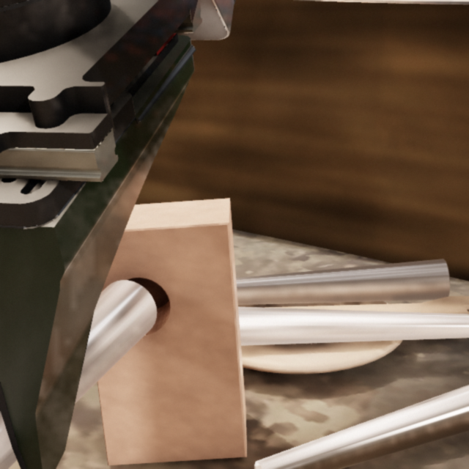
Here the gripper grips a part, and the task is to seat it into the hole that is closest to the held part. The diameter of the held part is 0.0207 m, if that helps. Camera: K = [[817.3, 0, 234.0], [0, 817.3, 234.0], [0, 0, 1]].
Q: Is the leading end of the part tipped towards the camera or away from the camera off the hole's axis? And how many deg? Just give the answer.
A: 7° towards
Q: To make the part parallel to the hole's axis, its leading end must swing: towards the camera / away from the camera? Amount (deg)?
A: 7° away
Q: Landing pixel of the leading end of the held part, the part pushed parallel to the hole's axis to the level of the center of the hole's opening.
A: (130,302)
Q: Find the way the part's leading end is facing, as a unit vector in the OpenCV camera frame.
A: [0.27, -0.30, 0.92]
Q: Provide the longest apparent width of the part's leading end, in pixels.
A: 61
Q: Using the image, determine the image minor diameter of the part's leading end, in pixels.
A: 52
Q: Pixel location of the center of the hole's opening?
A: (139,306)
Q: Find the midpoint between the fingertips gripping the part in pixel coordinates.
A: (25,444)
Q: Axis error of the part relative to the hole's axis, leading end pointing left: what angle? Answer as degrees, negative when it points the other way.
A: -14
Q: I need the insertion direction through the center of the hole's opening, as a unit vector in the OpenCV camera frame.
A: [0.00, -0.27, 0.96]
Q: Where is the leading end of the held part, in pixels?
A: (128,308)
